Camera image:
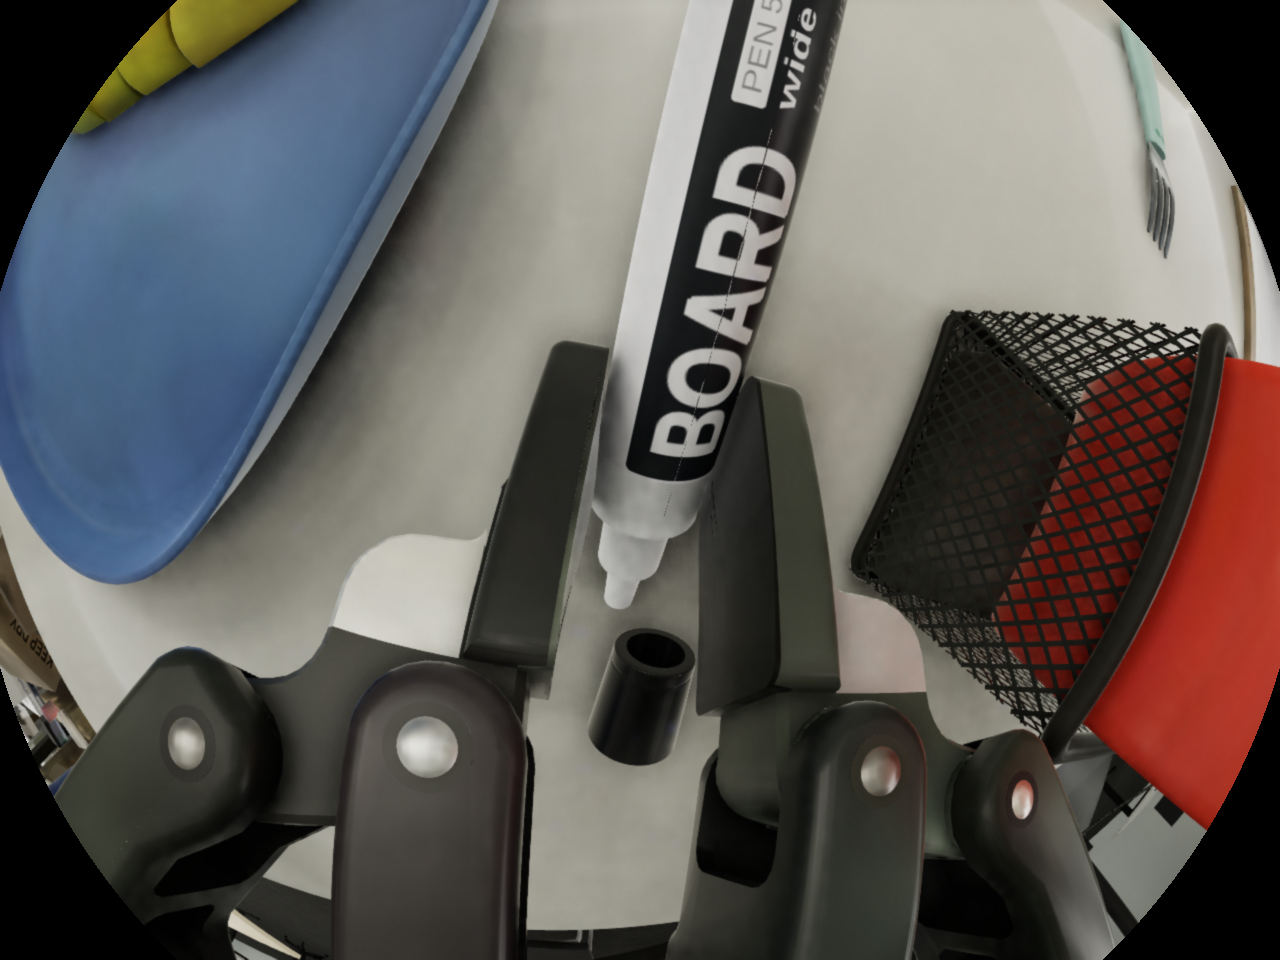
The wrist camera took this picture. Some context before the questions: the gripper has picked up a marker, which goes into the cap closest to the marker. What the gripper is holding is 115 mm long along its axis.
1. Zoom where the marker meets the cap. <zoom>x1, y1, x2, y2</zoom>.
<zoom>450, 440, 730, 720</zoom>
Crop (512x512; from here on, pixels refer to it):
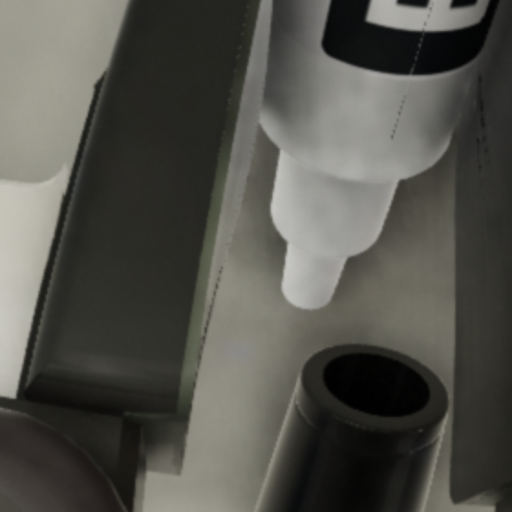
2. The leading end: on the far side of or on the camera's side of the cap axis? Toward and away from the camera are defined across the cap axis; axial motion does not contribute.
far side
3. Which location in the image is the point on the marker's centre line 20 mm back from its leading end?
[343, 152]
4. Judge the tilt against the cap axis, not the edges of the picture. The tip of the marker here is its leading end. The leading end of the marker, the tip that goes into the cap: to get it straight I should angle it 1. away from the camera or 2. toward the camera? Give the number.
2
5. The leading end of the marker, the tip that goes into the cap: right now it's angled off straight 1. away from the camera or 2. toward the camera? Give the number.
1
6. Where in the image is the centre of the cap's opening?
[376, 383]
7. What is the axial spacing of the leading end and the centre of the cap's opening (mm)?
6
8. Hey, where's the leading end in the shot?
[305, 295]
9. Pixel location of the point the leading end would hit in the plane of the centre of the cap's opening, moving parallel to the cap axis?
[295, 340]
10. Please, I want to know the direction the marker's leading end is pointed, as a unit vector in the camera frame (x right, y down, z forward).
[-0.19, 0.79, 0.58]
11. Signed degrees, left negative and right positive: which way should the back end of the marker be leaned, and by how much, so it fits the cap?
-2.7°
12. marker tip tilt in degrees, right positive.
-2.7
